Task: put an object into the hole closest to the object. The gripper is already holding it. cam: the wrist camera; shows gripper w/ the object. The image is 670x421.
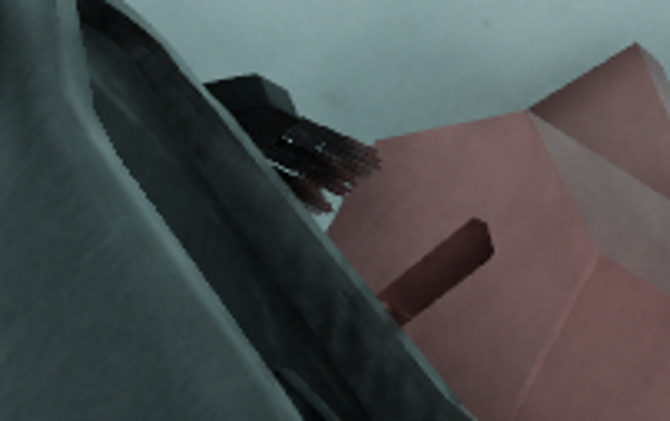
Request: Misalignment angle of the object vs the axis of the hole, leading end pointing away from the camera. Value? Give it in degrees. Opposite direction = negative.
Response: 2

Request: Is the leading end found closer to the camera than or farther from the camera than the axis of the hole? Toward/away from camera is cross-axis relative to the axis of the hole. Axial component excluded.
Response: farther

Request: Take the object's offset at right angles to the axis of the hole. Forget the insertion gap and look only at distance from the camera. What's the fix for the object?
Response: Move it toward the camera.

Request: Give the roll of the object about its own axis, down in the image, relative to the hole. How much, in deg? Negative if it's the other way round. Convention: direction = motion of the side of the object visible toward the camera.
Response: 2

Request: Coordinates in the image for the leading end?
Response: (337, 195)

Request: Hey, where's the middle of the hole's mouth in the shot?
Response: (433, 275)

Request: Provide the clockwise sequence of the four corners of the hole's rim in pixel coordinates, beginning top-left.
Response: (369, 299), (480, 211), (499, 252), (386, 340)

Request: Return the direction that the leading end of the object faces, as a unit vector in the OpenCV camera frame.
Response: [0.65, 0.37, 0.67]

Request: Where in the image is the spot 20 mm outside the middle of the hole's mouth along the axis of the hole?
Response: (280, 196)

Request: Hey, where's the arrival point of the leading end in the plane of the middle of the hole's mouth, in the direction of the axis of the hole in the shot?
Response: (378, 217)

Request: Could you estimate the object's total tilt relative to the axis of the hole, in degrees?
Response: 3°
